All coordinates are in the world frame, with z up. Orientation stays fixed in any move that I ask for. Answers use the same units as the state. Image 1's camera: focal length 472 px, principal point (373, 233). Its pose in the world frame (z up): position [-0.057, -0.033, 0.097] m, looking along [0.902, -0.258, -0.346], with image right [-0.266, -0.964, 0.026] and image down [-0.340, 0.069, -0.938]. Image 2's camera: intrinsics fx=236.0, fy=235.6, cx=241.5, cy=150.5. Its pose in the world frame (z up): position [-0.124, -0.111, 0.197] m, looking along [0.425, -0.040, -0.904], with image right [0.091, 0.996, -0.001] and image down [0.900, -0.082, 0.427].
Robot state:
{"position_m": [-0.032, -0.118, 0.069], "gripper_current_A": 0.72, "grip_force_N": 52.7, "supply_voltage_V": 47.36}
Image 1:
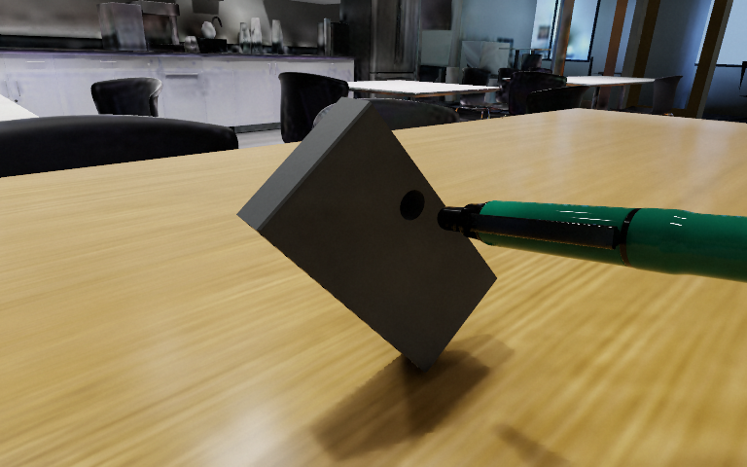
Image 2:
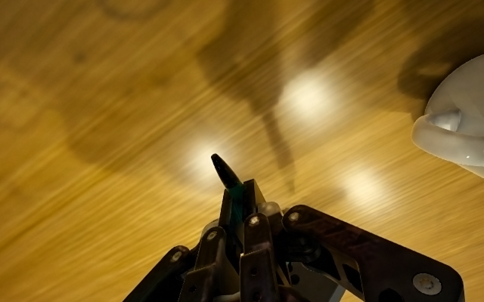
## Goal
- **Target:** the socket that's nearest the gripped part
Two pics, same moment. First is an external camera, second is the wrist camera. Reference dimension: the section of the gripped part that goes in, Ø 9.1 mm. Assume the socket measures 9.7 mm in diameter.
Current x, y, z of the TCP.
[-0.032, -0.118, 0.069]
